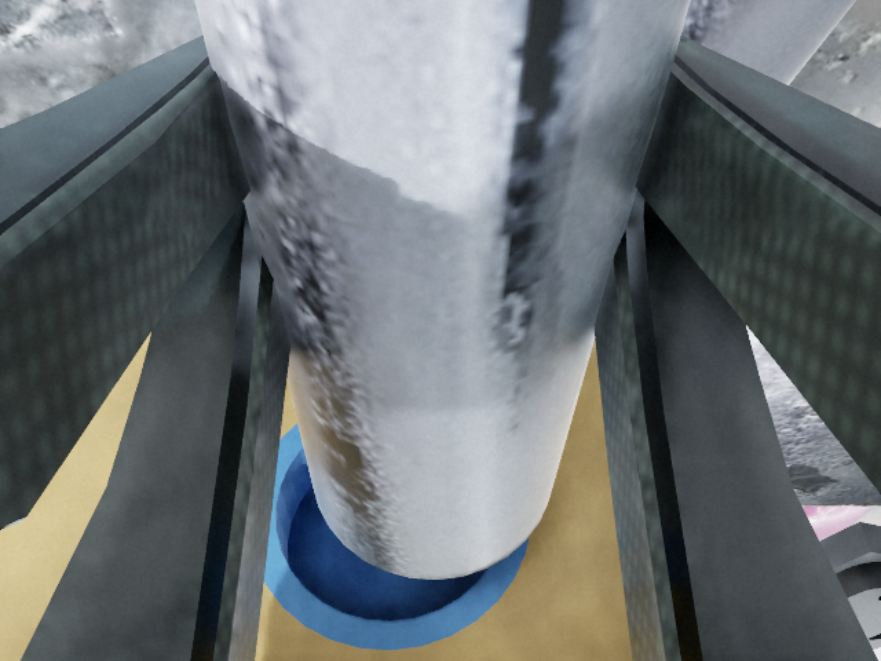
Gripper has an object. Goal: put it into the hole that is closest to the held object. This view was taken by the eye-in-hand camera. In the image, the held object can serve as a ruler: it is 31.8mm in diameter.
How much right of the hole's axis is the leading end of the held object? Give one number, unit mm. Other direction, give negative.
6.0

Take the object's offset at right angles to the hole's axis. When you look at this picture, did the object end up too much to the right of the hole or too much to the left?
right

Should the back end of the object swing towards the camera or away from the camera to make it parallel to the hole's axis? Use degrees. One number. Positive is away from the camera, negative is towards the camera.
0.1

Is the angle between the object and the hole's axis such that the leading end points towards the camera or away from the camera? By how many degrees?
0.1 degrees away

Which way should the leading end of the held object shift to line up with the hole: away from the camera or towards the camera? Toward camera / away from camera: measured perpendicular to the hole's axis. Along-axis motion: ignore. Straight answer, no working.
Away

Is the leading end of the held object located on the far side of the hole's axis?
No

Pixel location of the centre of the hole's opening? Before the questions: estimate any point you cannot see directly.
(391, 504)

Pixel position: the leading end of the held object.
(432, 462)

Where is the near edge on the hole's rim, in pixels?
(392, 621)

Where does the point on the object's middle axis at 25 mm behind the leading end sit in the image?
(434, 353)

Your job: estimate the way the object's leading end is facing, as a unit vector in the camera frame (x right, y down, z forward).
[-0.02, 0.61, 0.79]

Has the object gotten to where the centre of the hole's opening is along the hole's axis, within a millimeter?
No

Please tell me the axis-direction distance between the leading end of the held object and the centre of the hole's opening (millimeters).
14.5

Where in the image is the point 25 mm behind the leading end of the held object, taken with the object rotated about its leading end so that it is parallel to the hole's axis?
(434, 352)

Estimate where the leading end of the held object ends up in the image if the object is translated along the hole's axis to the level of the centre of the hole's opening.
(431, 509)
